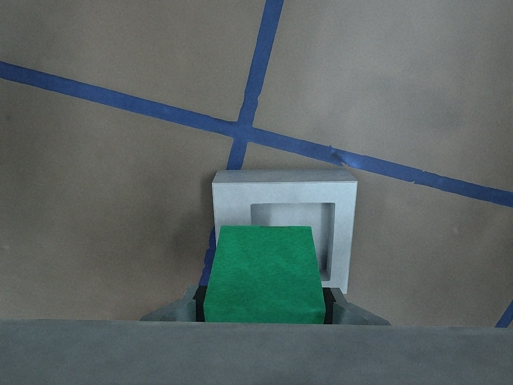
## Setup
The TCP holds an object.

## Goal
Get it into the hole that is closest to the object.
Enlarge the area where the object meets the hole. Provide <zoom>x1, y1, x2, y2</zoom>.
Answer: <zoom>160, 150, 380, 370</zoom>
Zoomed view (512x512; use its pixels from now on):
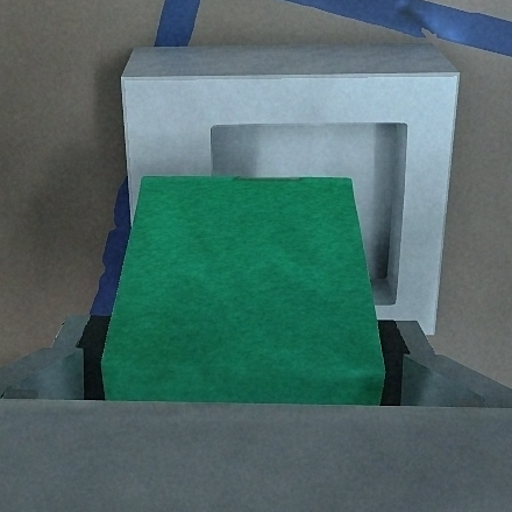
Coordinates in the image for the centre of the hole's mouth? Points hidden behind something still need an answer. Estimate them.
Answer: [306, 219]
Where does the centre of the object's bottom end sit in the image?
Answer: [245, 263]
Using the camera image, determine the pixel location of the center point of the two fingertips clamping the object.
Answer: [241, 346]
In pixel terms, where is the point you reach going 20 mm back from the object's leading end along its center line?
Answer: [247, 330]
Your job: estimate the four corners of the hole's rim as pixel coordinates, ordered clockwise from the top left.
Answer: [208, 124], [409, 121], [396, 305], [213, 307]
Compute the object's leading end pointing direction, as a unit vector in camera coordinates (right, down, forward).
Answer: [0.01, -0.52, 0.85]
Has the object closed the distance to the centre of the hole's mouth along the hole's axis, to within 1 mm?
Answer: No
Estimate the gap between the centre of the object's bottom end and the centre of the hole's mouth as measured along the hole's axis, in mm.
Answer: 26.6 mm
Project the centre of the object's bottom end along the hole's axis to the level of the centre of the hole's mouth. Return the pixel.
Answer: [243, 208]
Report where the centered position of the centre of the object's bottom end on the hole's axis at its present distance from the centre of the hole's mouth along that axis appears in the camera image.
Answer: [317, 275]
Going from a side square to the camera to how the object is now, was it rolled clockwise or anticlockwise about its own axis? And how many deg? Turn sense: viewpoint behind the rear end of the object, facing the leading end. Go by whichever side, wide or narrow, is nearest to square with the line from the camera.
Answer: Clockwise, 2.0°
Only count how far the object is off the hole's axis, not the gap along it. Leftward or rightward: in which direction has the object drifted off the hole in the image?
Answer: Leftward
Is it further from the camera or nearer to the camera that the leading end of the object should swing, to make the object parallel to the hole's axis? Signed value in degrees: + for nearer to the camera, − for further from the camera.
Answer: -11.4
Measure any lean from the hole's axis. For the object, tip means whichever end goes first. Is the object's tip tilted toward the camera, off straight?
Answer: Yes.
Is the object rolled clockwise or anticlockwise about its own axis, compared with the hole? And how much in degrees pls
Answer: Clockwise, 1.2°
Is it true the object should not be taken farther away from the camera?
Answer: No
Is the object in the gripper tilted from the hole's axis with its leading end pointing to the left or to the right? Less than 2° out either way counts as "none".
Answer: none
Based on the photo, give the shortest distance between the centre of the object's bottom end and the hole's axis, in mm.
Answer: 17.5 mm
